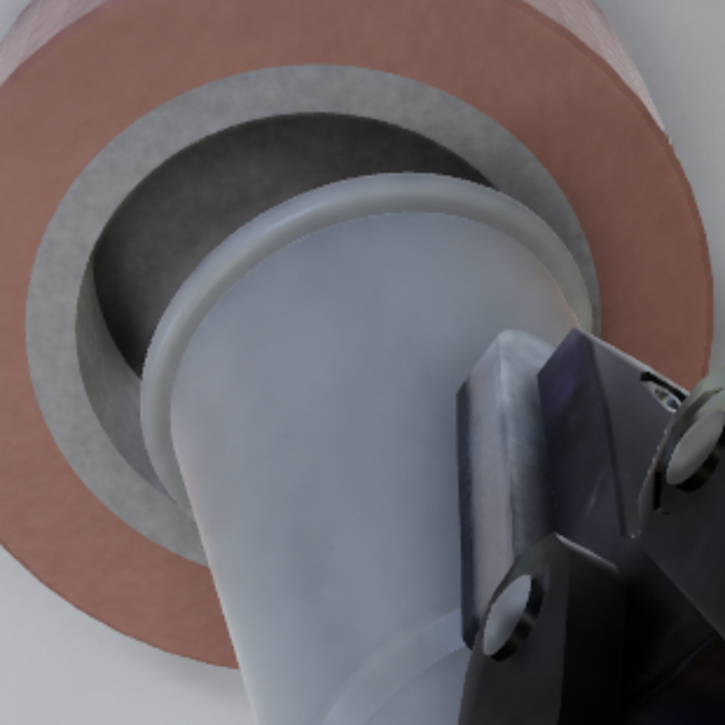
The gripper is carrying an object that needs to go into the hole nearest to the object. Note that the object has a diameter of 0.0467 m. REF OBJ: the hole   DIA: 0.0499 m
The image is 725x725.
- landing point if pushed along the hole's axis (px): (363, 325)
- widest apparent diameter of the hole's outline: 476 px
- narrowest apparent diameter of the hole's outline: 427 px
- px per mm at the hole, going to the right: 9.5
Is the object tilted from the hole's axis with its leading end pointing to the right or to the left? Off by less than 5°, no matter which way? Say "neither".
left
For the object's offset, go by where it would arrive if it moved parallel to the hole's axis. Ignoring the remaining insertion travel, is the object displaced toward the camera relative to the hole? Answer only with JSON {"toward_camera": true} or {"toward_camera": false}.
{"toward_camera": true}
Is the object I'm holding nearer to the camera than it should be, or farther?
It's nearer than it should be.
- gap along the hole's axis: 7 mm
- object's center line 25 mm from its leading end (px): (436, 535)
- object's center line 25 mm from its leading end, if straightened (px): (374, 502)
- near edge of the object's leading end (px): (367, 167)
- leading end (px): (365, 359)
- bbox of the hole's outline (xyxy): [77, 113, 551, 540]
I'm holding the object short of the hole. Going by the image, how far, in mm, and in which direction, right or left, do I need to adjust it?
5 mm, left
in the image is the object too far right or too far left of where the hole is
too far right
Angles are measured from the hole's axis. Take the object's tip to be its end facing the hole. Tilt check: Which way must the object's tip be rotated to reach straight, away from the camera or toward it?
The tip must be rotated 10.0° away from the camera.
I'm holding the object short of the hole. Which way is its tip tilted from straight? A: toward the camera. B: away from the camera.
A
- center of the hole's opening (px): (314, 333)
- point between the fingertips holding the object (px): (454, 591)
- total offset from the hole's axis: 5 mm
